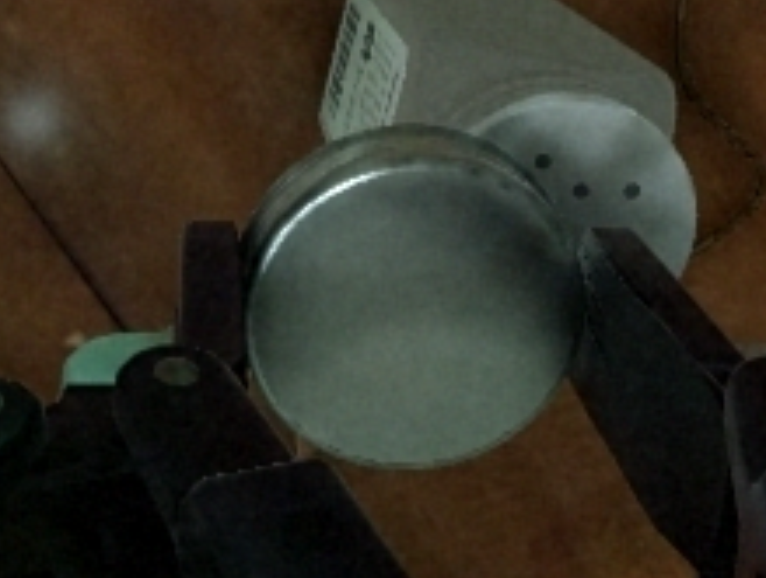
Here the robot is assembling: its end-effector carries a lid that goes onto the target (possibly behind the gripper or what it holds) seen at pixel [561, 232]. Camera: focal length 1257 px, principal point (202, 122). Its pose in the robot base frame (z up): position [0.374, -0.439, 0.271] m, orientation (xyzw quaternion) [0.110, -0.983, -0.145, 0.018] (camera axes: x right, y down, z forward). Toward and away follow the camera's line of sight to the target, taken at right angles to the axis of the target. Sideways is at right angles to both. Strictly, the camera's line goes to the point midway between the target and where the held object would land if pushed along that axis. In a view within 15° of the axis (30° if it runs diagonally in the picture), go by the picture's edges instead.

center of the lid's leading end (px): (400, 283)
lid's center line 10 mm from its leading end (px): (413, 318)
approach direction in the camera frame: [0.00, -0.29, 0.96]
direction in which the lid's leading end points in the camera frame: [-0.01, -0.31, 0.95]
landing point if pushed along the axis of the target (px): (384, 241)
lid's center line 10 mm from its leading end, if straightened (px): (413, 316)
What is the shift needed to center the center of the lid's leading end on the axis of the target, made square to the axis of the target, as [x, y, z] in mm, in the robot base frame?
[-24.2, -7.0, 0.0]
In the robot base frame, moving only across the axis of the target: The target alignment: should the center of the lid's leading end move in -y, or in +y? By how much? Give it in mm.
-y, 7.0 mm
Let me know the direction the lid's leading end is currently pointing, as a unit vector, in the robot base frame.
[0.01, -0.02, -1.00]
